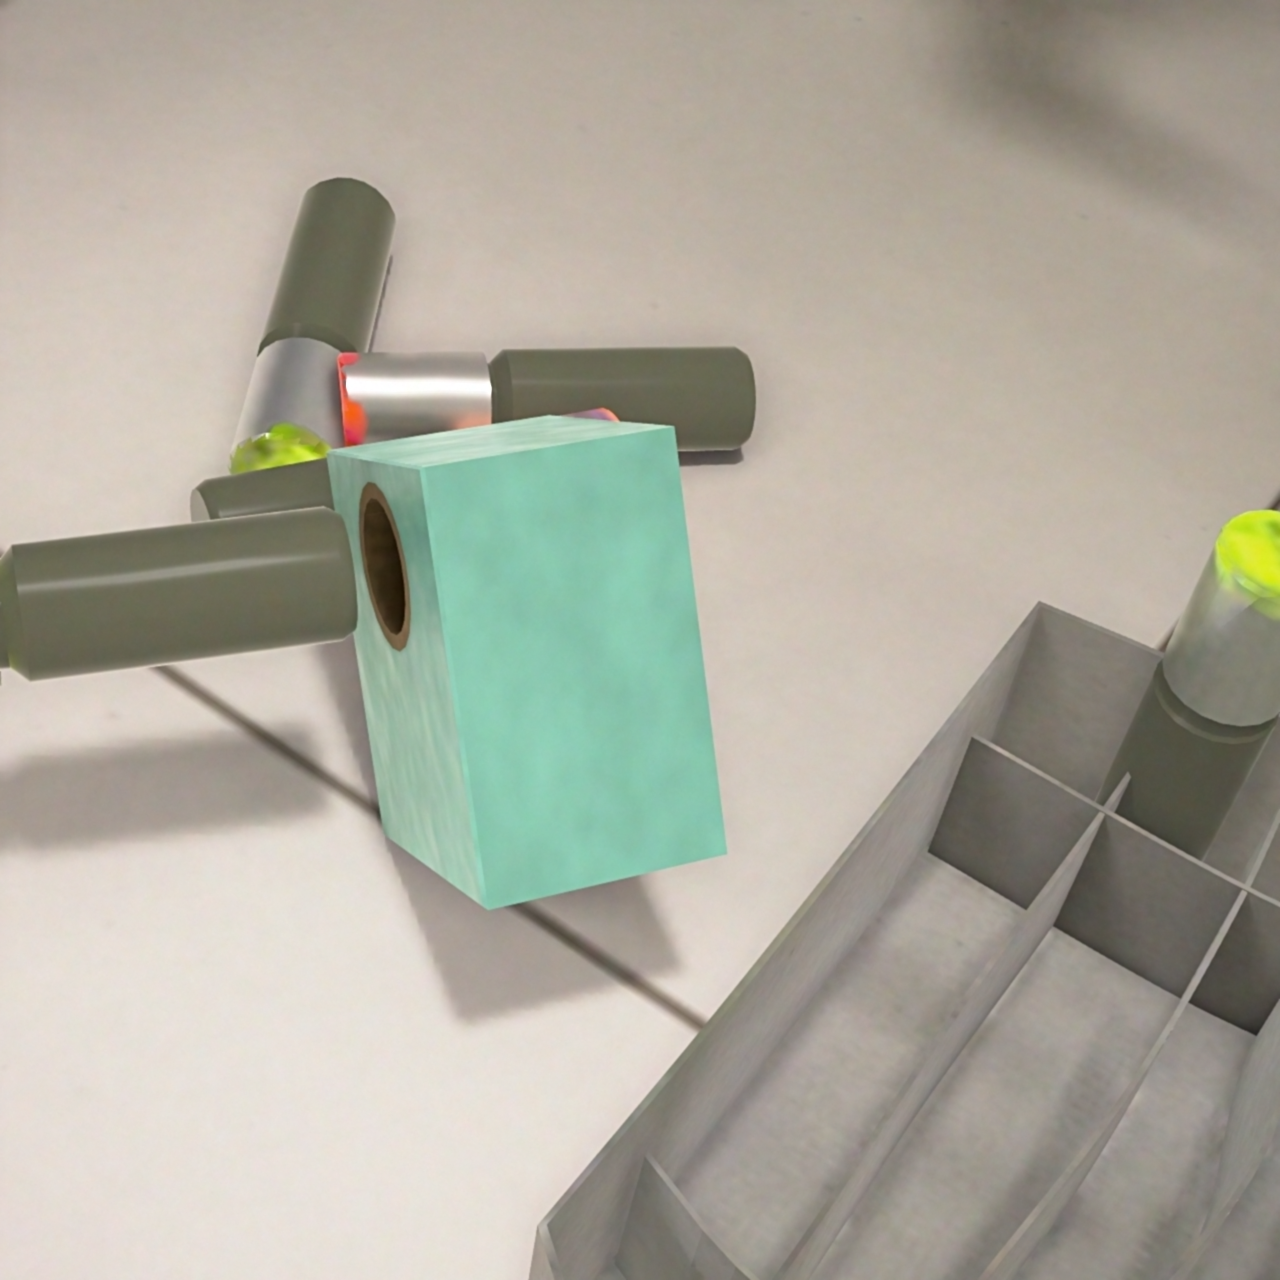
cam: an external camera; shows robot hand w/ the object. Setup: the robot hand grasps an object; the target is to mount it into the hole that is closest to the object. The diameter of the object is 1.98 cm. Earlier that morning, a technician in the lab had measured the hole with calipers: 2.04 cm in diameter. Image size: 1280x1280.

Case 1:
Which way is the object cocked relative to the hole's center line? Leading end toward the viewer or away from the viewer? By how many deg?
toward, 6°

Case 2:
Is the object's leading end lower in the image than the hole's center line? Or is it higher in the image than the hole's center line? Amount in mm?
0 mm

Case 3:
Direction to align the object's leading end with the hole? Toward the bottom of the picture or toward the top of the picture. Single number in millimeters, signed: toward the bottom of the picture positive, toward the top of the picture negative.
0

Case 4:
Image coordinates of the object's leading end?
[346, 571]

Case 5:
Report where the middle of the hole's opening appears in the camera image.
[384, 566]

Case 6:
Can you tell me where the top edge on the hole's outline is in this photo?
[371, 497]

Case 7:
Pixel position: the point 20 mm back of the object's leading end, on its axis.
[210, 589]

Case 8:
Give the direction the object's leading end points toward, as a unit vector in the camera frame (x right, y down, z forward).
[0.96, -0.14, 0.25]

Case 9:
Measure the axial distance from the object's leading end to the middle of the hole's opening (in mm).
6 mm

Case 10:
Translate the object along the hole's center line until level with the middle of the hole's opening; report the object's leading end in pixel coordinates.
[384, 565]

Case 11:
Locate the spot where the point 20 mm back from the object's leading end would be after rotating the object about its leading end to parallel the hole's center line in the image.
[212, 595]
